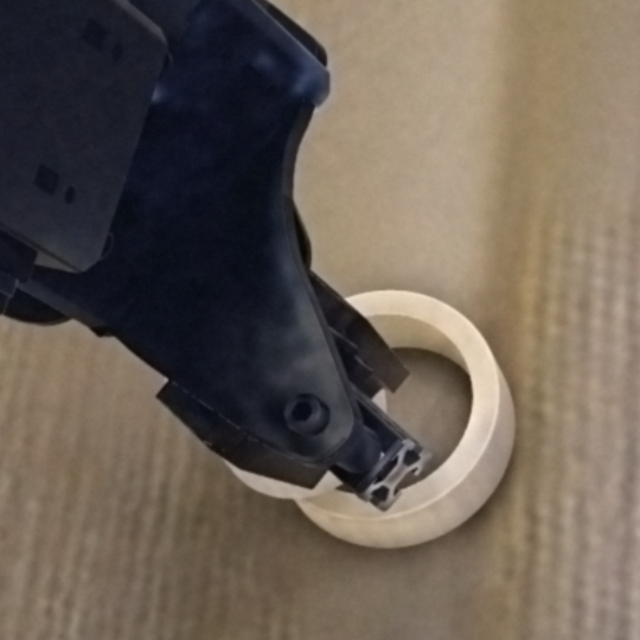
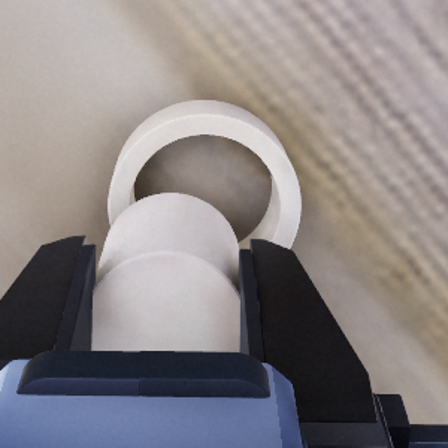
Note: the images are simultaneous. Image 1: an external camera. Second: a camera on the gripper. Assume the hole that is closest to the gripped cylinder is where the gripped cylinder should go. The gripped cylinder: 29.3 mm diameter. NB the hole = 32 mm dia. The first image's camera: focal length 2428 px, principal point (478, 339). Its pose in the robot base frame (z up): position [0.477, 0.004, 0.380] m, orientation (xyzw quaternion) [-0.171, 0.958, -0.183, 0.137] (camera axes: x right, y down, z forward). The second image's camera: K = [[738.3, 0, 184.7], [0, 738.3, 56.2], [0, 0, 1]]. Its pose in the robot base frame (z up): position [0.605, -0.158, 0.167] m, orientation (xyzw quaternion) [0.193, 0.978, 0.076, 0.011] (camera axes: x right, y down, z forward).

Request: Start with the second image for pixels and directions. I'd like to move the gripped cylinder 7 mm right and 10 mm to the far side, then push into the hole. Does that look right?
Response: No. That move goes the wrong way. Shift the gripped cylinder 7 mm right and 10 mm to the near side. Then guide it straight in.
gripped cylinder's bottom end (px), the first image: (302, 417)
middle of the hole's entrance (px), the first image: (376, 402)
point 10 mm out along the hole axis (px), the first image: (362, 379)
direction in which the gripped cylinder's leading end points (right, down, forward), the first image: [0.21, 0.42, 0.88]
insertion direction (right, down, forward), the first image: [0.20, 0.40, 0.90]
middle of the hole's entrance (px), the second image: (204, 208)
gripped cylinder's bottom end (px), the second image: (171, 257)
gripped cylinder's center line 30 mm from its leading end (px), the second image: (165, 328)
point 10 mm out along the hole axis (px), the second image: (206, 226)
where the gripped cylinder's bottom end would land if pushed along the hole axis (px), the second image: (171, 255)
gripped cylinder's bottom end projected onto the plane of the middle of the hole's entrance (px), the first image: (304, 420)
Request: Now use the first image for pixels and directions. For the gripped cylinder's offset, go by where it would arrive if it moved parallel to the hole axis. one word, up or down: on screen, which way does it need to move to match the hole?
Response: up
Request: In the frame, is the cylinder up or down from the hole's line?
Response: It's down from the line in the frame.
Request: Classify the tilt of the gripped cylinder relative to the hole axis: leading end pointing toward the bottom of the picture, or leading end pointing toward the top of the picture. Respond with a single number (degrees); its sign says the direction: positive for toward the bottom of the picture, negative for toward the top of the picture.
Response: 1
